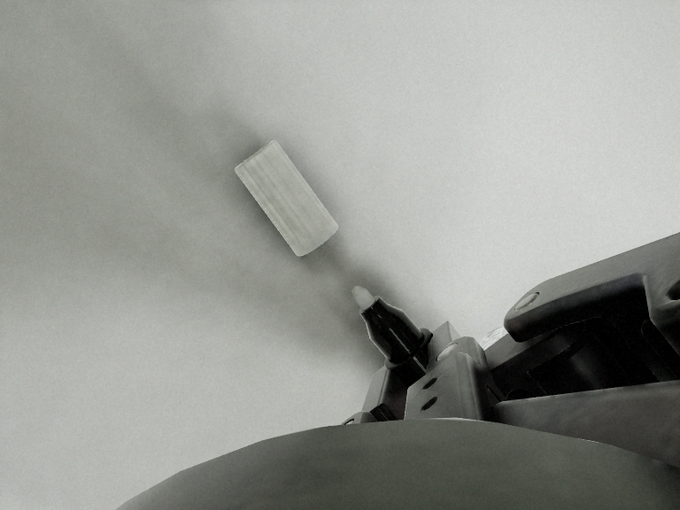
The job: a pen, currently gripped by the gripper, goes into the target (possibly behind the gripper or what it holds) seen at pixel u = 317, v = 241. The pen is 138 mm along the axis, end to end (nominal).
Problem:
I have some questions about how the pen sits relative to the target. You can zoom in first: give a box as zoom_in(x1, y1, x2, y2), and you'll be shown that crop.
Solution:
zoom_in(250, 220, 430, 400)
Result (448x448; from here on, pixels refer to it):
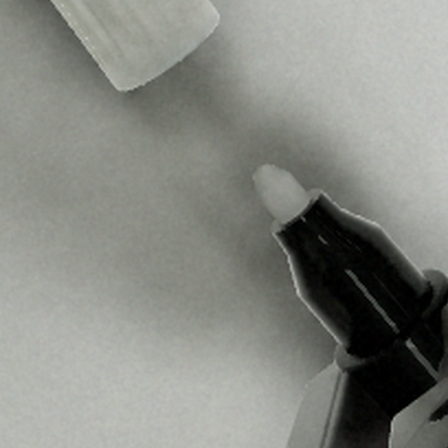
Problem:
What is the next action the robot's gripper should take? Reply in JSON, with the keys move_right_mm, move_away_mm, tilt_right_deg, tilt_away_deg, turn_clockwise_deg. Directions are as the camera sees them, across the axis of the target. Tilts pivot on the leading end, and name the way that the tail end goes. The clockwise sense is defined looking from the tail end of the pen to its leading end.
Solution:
{"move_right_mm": -0.4, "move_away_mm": 9.9, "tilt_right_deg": -5, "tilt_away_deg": 3, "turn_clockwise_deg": 0}
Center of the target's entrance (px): (169, 53)
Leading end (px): (257, 166)
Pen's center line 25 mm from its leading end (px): (411, 343)
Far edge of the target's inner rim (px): (163, 45)
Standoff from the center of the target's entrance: 12.8 mm
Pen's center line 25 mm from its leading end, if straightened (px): (393, 352)
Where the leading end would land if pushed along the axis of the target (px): (184, 66)
